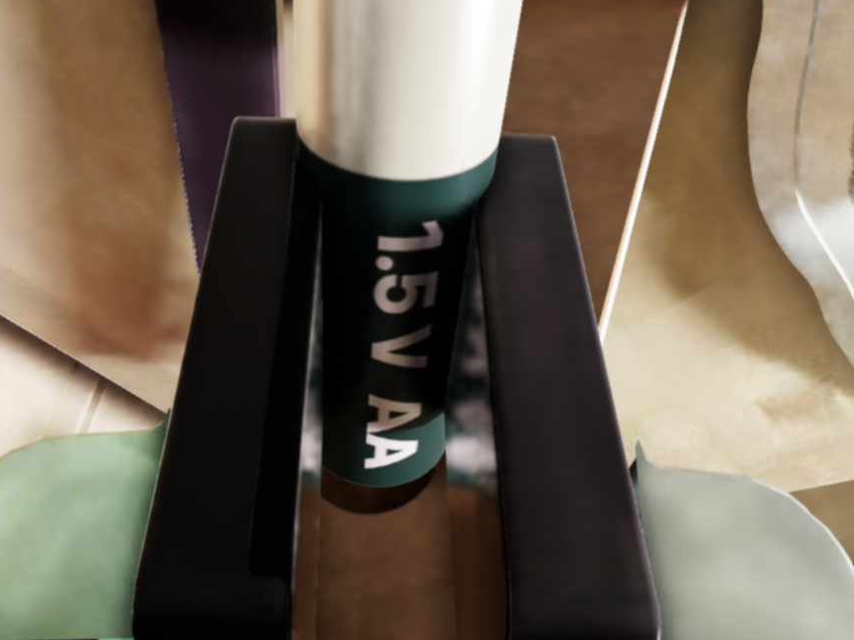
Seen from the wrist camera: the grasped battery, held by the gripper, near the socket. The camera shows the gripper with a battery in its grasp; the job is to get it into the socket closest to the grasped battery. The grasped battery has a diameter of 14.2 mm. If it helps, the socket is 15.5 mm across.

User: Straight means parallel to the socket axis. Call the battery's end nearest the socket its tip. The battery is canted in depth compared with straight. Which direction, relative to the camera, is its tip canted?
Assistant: Toward the camera

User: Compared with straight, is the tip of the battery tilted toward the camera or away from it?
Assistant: The tip is tilted 7° toward the camera.

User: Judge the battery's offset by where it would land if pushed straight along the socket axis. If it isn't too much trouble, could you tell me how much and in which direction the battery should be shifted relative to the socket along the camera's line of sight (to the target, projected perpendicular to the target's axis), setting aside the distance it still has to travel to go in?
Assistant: 5.2 mm away from the camera

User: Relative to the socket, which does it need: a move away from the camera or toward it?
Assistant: away

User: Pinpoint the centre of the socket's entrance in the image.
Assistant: [370, 448]

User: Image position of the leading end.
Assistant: [376, 431]

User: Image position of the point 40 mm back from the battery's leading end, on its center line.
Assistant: [403, 42]

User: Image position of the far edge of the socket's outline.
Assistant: [360, 391]

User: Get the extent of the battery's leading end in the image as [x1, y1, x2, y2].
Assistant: [303, 376, 448, 494]

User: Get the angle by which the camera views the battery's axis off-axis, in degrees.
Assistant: 38°

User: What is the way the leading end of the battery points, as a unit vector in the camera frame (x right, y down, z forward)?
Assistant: [-0.04, 0.77, 0.63]

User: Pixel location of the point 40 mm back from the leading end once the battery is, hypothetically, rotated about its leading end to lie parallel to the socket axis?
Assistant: [316, 91]

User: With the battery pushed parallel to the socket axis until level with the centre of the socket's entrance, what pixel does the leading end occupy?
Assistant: [386, 489]
